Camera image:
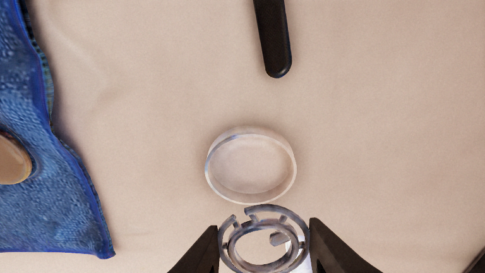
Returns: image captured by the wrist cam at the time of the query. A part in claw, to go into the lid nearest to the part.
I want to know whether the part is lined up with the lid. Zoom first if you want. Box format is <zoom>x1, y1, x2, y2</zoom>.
<zoom>170, 53, 390, 273</zoom>
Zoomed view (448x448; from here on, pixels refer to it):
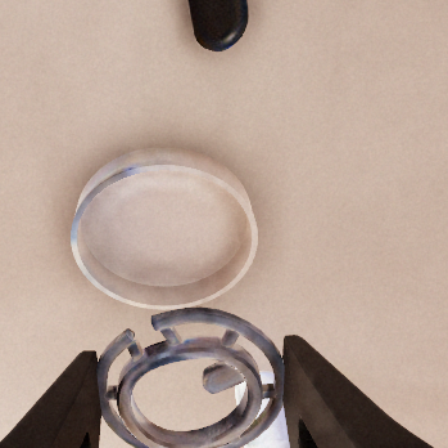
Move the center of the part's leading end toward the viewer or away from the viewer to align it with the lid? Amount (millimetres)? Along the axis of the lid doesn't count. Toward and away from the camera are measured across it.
toward, 5 mm
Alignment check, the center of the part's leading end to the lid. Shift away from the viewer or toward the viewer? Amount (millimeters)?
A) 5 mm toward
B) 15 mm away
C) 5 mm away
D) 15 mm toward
A
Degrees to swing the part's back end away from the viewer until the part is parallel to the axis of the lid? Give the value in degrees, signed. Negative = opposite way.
8
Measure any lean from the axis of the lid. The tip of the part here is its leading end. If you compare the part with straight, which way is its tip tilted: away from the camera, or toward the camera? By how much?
Away from the camera, 8 degrees
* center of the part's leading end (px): [186, 383]
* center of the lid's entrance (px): [163, 243]
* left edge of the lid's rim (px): [76, 245]
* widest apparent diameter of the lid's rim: 175 px
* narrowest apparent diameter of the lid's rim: 135 px
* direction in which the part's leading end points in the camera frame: [0.03, -0.42, 0.91]
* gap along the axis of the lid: 37 mm
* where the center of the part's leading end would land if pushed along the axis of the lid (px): [180, 259]
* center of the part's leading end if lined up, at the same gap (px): [165, 367]
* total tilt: 8°
